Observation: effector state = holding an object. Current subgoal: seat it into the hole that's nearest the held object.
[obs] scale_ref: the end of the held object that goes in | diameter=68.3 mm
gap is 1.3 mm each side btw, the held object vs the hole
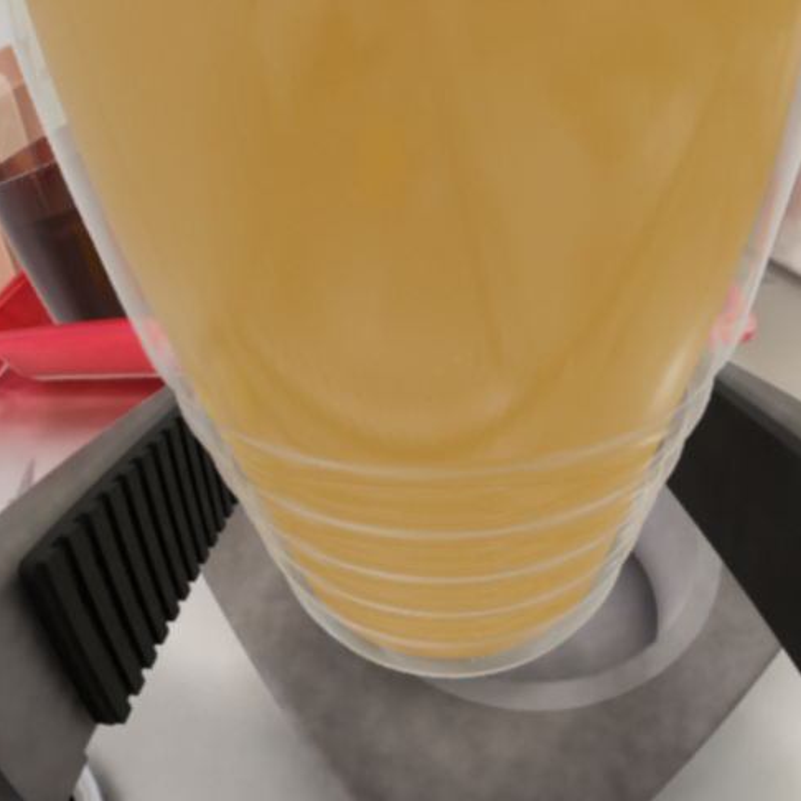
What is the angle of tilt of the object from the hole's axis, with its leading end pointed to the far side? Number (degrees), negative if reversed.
+1.1
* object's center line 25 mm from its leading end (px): (448, 433)
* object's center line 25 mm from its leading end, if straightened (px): (446, 431)
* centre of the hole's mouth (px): (532, 522)
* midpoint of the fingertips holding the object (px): (443, 383)
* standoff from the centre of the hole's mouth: 6.8 mm
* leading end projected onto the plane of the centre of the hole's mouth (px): (453, 546)
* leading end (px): (452, 525)
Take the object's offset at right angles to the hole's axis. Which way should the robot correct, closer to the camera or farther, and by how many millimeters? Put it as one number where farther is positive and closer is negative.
+6.5 mm
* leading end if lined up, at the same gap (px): (534, 501)
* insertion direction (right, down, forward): [0.06, 0.71, 0.70]
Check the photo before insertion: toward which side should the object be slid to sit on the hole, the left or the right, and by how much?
The right, 16.0 mm
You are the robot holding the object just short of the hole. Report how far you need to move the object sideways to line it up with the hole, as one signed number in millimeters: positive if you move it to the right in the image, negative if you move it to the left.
+16.0 mm
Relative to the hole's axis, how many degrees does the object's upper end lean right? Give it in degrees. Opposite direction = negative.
+0.9
